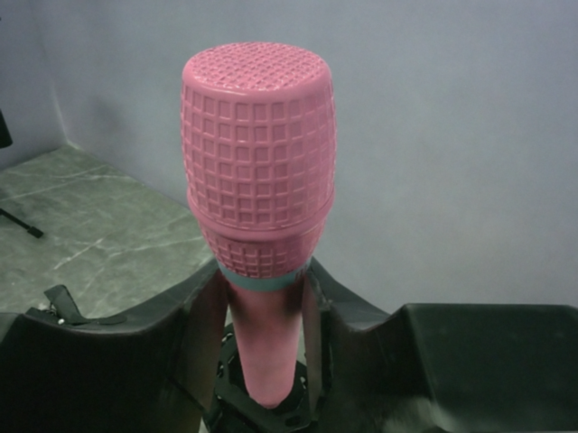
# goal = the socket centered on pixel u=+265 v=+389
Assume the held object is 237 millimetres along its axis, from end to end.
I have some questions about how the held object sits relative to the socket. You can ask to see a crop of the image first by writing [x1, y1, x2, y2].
[220, 313, 340, 433]
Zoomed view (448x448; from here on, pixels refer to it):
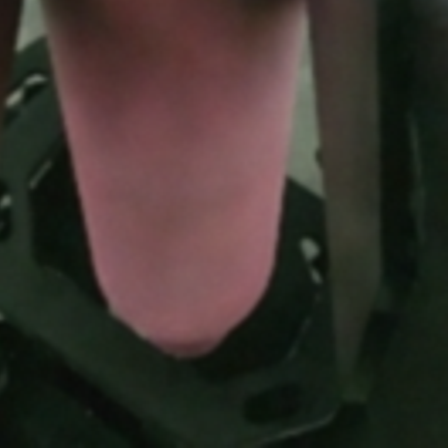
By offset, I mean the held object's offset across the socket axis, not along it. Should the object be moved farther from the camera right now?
Yes
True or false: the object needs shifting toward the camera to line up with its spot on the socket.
False
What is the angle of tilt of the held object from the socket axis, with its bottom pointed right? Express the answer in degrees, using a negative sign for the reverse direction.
7.2
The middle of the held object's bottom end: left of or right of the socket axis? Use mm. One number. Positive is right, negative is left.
5.3
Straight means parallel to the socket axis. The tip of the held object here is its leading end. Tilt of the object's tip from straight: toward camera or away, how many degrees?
Away, 2.9°
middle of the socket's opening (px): (170, 284)
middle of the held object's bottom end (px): (187, 313)
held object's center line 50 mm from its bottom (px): (183, 214)
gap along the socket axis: 23.5 mm
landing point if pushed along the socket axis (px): (173, 351)
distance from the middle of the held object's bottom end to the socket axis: 13.2 mm
